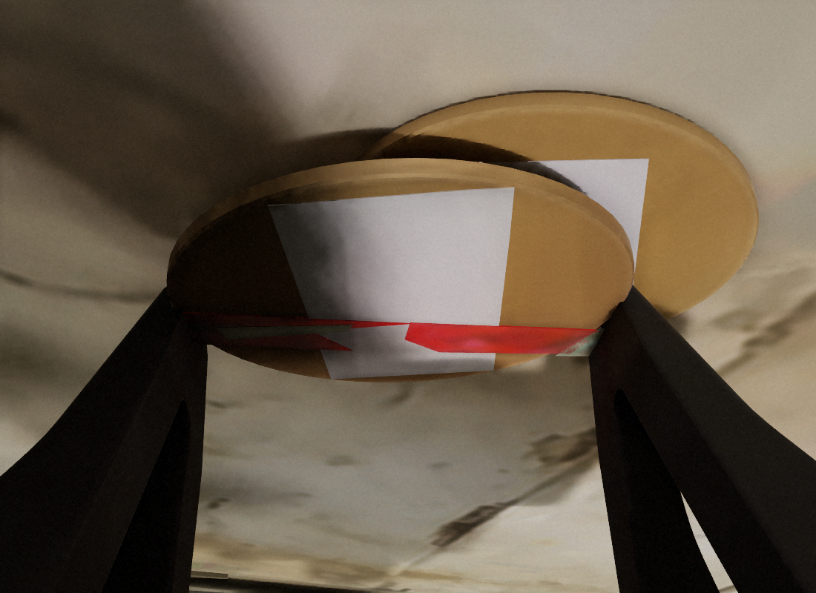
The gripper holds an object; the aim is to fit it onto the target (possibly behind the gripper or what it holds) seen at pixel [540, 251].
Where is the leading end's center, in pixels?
(405, 288)
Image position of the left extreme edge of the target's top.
(328, 248)
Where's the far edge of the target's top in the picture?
(527, 346)
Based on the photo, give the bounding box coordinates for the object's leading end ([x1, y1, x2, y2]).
[169, 158, 632, 370]
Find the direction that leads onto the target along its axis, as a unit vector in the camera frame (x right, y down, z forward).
[0.01, -0.87, 0.50]
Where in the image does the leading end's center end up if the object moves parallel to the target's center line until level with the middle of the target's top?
(409, 232)
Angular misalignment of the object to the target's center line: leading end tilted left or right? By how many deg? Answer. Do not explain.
Left, 4.8°
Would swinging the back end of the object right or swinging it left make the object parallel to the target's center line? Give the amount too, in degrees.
Left, 4.8°
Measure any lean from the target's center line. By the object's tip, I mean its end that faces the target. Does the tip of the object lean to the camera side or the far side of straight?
It leans to the camera side, by 4.1°.
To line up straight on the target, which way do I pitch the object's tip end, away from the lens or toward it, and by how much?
Away from the lens, 4.1°
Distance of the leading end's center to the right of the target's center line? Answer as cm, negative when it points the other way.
-1.71
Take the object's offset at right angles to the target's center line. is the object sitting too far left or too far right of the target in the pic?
too far left
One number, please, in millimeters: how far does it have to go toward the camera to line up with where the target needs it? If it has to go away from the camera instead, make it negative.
-4.1 mm
